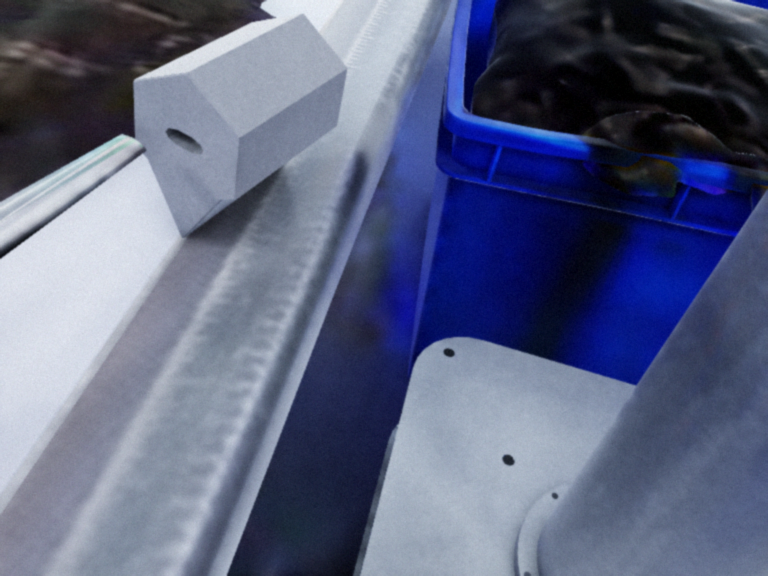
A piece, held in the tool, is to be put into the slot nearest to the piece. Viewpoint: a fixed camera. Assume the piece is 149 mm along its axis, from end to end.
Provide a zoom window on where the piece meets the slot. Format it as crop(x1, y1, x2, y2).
crop(10, 0, 240, 230)
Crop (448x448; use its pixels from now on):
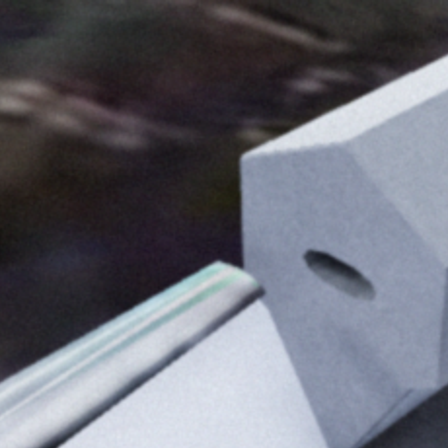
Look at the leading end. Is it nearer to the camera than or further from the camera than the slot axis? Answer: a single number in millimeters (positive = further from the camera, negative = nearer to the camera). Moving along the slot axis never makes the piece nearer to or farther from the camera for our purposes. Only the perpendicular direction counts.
5.5
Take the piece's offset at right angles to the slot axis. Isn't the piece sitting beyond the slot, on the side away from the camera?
Yes
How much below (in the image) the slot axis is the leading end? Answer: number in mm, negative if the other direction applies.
-5.3
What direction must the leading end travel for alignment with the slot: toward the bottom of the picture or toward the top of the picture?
Down
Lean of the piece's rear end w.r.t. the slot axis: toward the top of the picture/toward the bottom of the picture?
Down
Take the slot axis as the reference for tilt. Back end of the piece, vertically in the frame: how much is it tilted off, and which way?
3°, down
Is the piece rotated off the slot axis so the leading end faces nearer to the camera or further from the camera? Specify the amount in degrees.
2° nearer
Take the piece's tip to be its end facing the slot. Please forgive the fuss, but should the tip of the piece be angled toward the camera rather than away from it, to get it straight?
No
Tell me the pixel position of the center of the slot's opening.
(339, 275)
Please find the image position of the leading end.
(244, 275)
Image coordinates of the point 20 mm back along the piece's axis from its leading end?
(111, 360)
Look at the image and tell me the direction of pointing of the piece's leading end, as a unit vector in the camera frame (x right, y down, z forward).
[0.49, -0.58, 0.65]
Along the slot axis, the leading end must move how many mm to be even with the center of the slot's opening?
7.3 mm
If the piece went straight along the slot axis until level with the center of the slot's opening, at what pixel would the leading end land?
(288, 250)
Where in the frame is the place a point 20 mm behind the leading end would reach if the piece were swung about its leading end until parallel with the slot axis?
(109, 351)
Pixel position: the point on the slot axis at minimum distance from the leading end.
(296, 301)
